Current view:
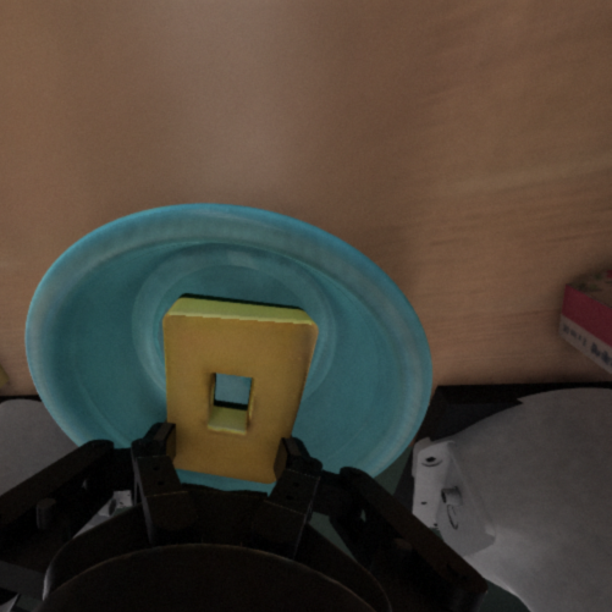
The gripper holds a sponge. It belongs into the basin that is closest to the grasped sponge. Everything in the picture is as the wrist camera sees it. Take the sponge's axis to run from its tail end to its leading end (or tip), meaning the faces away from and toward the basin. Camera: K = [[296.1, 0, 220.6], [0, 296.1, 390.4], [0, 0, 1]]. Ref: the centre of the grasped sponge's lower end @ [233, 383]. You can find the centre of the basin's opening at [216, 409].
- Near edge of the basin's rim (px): [248, 242]
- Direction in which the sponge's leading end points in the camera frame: [0.12, -0.55, 0.83]
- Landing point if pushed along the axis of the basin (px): [235, 374]
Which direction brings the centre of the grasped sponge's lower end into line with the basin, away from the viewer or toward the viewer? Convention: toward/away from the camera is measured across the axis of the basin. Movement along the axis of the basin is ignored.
Away
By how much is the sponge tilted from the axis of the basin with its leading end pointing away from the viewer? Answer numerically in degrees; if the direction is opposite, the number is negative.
8
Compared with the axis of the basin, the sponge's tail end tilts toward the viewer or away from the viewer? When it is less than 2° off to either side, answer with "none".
Toward
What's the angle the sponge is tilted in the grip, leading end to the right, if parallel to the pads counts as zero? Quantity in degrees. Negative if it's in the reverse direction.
3
